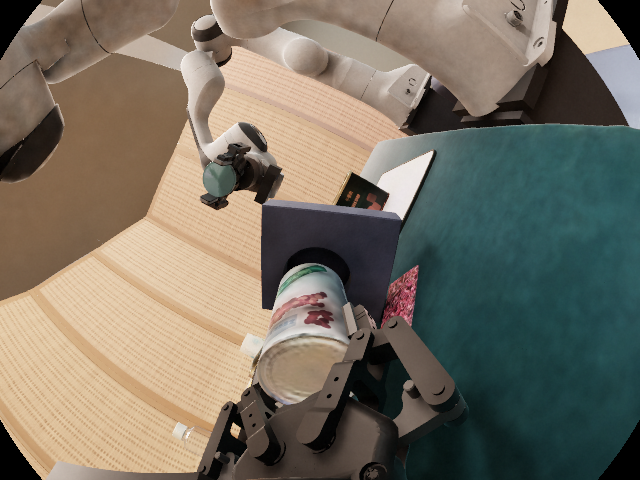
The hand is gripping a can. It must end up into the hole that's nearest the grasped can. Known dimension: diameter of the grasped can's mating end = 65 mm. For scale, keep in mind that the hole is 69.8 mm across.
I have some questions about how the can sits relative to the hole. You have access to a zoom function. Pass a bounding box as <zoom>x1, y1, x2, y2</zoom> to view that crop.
<zoom>220, 220, 460, 460</zoom>
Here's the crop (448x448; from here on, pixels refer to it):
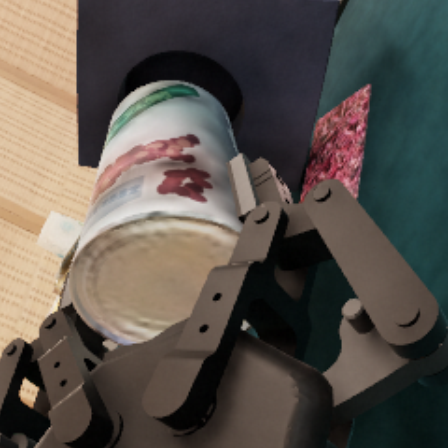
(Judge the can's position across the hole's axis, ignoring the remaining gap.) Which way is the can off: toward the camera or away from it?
Away from the camera, 10.3 mm.
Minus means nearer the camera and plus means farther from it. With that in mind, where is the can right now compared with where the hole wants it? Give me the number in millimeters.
+10.3 mm
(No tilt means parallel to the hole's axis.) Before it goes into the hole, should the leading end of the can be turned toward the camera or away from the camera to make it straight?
toward
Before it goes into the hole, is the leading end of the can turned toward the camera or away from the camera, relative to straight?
away
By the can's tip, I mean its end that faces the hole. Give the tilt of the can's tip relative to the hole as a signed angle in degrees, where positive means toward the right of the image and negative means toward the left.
-5.5°
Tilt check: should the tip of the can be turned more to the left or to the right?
right
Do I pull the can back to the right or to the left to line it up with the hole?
right
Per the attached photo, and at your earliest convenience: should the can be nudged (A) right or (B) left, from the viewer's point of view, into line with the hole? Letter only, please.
A
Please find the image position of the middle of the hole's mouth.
[180, 110]
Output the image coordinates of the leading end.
[170, 138]
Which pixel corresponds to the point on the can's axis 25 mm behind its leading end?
[170, 161]
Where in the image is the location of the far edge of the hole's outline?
[168, 162]
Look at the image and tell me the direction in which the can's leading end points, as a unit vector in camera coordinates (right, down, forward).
[-0.03, -0.25, 0.97]
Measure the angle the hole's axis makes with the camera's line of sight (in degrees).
28.9
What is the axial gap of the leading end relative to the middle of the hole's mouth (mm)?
12.9
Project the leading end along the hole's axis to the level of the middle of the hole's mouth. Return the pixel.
[173, 126]
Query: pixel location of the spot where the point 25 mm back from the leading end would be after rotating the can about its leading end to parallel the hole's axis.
[164, 165]
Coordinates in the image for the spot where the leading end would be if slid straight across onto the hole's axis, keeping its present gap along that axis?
[177, 122]
